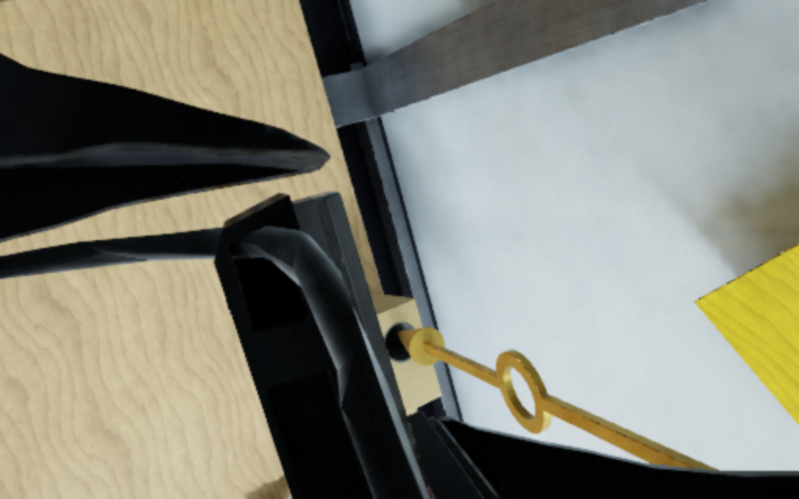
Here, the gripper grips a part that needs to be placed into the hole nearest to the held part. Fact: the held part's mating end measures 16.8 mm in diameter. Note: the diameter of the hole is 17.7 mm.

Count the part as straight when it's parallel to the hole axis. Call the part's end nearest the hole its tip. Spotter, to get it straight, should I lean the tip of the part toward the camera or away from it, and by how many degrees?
Toward the camera, 7.7°
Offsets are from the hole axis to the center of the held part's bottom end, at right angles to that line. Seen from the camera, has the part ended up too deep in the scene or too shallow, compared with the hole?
Too shallow
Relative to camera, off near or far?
Near
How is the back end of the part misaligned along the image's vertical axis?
Tilted down
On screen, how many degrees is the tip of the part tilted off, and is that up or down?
5.3°, up
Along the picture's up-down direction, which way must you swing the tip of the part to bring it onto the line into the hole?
Downward
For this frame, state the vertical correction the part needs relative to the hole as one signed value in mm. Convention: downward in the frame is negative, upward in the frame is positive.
-3.9 mm
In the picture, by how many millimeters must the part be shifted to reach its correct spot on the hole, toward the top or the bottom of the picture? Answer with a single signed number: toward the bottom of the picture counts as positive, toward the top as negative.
+3.9 mm
